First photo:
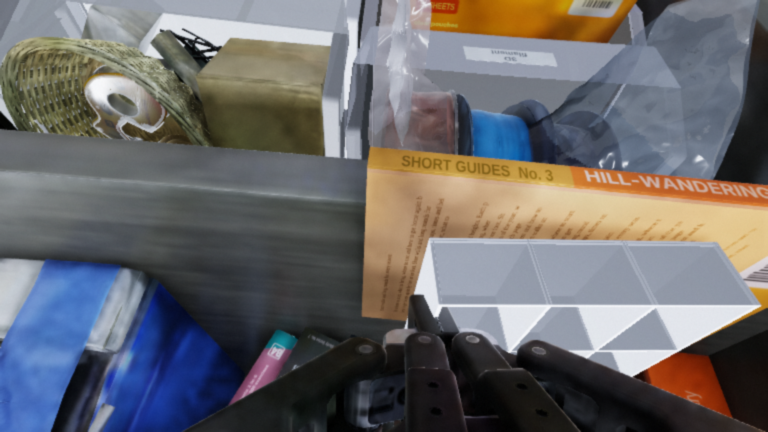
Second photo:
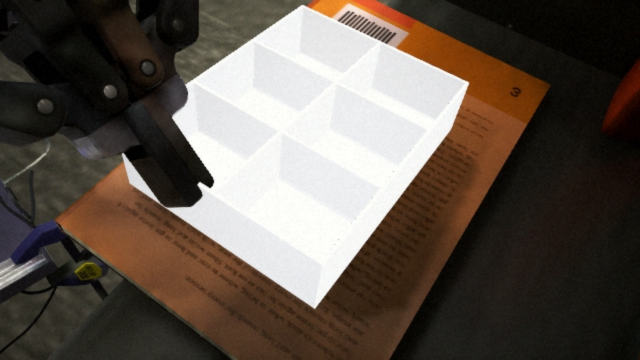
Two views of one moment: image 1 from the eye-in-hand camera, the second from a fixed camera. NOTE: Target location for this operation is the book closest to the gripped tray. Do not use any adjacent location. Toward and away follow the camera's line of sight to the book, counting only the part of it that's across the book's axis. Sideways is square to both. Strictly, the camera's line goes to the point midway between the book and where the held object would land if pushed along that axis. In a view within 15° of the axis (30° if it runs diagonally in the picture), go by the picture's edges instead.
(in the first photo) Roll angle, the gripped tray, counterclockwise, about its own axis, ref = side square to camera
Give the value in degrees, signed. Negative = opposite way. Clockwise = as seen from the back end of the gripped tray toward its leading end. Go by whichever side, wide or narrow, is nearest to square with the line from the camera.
-27
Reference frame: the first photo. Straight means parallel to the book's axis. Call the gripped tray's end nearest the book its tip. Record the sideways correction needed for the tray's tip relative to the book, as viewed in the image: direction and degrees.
Right, 6°
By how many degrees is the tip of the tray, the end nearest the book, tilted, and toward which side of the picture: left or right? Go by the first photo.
6° to the left
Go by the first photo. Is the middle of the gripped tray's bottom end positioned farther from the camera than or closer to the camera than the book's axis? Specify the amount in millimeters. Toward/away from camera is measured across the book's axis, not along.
closer, 14.1 mm
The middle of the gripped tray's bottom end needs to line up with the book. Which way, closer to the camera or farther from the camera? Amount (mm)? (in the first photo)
farther, 14.1 mm
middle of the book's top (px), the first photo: (572, 283)
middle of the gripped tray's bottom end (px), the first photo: (534, 293)
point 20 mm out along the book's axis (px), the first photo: (581, 321)
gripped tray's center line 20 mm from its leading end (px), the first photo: (546, 333)
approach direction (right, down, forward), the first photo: [0.07, -0.81, 0.59]
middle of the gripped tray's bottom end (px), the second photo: (304, 154)
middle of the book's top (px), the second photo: (338, 141)
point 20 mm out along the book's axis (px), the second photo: (343, 113)
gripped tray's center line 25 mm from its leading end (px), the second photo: (310, 111)
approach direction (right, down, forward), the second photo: [-0.09, 0.57, 0.82]
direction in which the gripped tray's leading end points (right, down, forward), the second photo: [-0.11, 0.65, 0.75]
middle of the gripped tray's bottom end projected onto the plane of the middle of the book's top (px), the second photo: (303, 167)
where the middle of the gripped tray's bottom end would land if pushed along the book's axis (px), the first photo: (531, 274)
